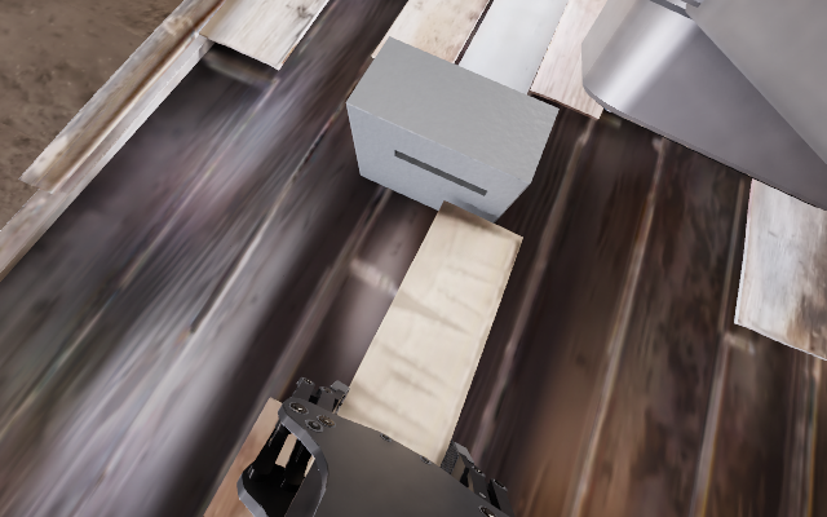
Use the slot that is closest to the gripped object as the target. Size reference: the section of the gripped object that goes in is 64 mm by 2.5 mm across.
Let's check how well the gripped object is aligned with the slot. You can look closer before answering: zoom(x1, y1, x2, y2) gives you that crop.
zoom(240, 70, 620, 450)
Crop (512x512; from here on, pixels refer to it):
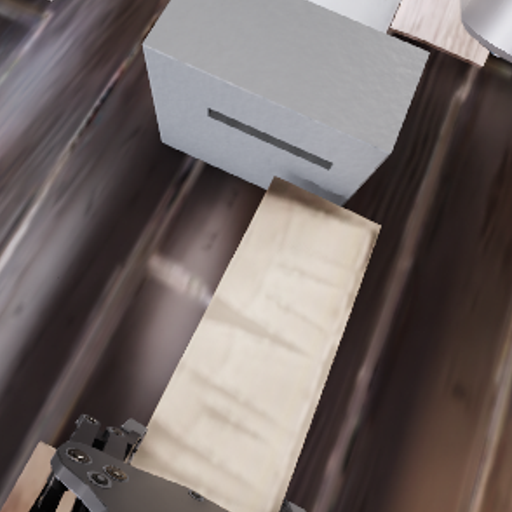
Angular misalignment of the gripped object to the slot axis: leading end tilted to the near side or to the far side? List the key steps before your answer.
If it were straight, the gripped object would be seen about 62° from end-on
It's seen about 56° from end-on
Its tail end leans 62 - 56 = 6° to the near side, so its leading end points to the far side
Final answer: Far side
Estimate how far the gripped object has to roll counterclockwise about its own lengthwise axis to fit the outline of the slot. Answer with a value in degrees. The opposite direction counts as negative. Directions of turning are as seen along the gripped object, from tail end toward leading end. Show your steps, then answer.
Across its leading end, its midline runs from [274, 176] to [380, 226]
Matched to the slot, that would run from [274, 176] to [380, 226]
So it's rolled about 0°
Final answer: 0
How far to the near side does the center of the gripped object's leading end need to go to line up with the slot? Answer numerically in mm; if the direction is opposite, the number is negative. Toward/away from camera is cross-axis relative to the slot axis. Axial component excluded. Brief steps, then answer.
Leading end at [326, 201], slot at [269, 139]
Gap along the axis ≈ 7.1 mm
Pushed straight in, it lands at [331, 190]
Its miss has a component of 22.5 px to the far side
Scale that way ≈ 1.01 px/mm
Offset = 22.5 / 1.01 = 22.3 mm
Final answer: 22.3
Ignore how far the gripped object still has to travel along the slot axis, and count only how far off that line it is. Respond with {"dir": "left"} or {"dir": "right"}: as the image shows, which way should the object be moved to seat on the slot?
{"dir": "left"}
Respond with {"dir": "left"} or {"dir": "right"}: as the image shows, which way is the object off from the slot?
{"dir": "right"}
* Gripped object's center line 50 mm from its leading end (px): [293, 279]
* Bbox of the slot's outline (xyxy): [207, 107, 334, 170]
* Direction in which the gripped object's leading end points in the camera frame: [0.42, -0.83, 0.36]
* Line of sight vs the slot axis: 58°
